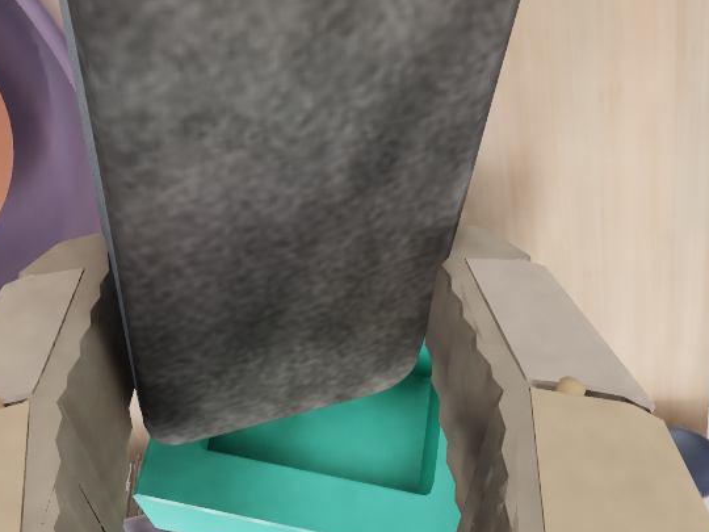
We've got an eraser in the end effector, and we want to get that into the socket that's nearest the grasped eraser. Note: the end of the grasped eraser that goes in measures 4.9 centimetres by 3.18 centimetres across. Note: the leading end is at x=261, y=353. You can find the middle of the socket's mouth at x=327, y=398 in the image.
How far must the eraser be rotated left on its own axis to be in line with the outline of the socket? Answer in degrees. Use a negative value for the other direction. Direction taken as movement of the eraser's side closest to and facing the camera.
+29.0
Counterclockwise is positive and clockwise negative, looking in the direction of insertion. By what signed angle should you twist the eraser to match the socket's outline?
-29.0°
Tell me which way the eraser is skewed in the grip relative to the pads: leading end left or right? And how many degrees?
4.7 degrees left
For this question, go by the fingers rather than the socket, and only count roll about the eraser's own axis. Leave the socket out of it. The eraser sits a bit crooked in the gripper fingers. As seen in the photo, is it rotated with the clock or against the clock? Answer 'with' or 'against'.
against
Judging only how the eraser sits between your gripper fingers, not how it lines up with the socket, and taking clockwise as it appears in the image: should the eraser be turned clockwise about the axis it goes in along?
Yes
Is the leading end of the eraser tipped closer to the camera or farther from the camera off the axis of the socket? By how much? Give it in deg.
14.4 degrees closer
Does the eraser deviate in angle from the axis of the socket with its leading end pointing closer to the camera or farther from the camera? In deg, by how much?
14.4 degrees closer
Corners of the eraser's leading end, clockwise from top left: x=133, y=316, x=337, y=271, x=396, y=392, x=167, y=453
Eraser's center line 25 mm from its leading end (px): x=263, y=264
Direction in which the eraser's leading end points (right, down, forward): [-0.05, 0.65, 0.76]
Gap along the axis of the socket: 24.7 mm
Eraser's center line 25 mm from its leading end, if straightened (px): x=263, y=296
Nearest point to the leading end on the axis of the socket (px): x=339, y=357
